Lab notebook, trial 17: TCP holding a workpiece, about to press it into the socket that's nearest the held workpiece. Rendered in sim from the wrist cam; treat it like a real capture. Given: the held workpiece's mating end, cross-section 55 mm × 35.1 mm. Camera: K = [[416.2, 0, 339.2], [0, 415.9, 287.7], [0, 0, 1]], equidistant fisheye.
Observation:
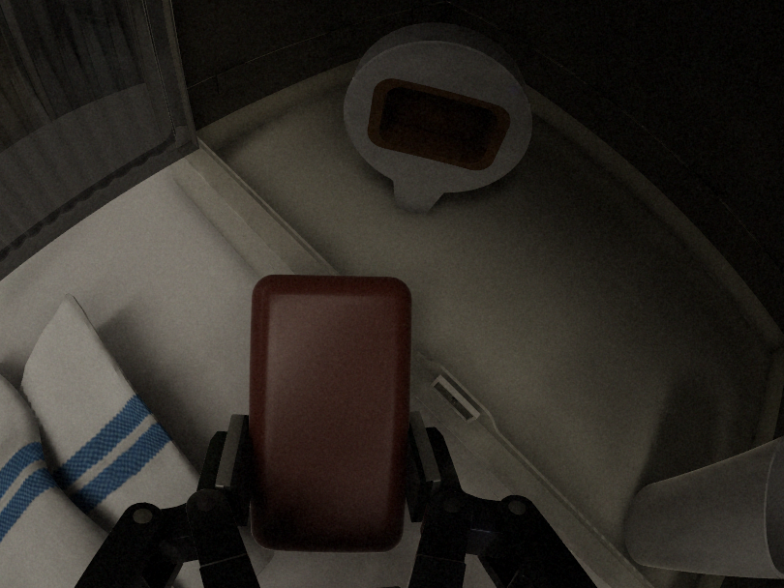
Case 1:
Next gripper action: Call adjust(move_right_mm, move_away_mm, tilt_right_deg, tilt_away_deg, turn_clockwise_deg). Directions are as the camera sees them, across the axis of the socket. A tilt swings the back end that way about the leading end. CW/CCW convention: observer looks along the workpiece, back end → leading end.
adjust(30.2, -0.4, -12, -23, 0)
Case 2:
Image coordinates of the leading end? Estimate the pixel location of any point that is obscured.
(332, 279)
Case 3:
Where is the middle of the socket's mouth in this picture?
(436, 126)
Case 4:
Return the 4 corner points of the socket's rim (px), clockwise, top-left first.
(387, 83), (502, 113), (479, 166), (376, 141)
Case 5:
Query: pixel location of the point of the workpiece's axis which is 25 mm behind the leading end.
(330, 348)
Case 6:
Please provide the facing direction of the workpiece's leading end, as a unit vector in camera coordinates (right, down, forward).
[0.02, -0.99, 0.12]
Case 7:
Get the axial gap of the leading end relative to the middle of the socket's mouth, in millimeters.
101.1
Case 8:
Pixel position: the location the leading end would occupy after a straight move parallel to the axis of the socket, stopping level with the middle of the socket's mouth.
(379, 115)
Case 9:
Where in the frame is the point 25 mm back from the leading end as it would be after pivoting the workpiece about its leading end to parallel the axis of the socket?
(315, 341)
